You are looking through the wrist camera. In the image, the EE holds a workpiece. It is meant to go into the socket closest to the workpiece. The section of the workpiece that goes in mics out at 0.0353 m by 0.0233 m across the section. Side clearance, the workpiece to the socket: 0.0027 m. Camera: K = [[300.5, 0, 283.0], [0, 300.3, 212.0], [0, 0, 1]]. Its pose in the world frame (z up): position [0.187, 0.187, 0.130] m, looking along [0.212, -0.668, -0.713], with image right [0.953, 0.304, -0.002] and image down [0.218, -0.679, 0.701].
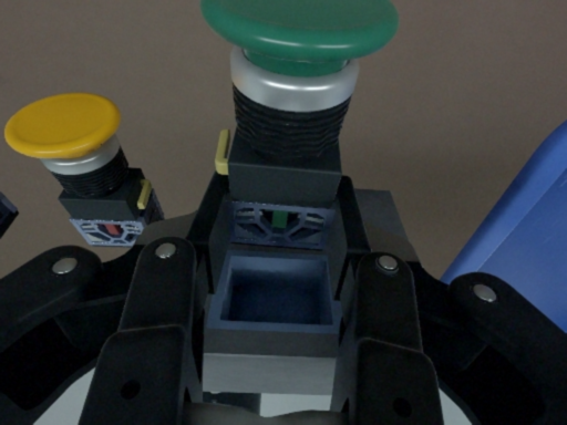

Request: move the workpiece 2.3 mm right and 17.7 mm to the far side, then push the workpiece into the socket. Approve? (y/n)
No. That move goes the wrong way. Swing the workpiece's back end 7 degrees to the far side, pivoting on its leading end. Shift the workpiece 2.3 mm right and 17.7 mm to the near side. Then slide it straight in.
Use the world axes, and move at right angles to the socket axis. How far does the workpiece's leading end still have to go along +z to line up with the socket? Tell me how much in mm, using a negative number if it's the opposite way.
17.9
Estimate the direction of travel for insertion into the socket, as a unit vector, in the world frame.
[0.23, -0.97, 0.00]
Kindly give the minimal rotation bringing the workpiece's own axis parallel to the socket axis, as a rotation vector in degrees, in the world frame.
[-6, -2, 0]
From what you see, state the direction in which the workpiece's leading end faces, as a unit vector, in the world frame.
[0.23, -0.97, -0.11]
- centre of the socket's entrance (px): (277, 287)
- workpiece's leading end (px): (278, 225)
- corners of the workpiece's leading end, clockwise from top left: (238, 200), (321, 207), (323, 252), (229, 244)
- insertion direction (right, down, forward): [-0.07, 0.71, 0.70]
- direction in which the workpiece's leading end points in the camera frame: [-0.07, 0.63, 0.78]
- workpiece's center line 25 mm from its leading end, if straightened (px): (283, 174)
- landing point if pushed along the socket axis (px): (275, 251)
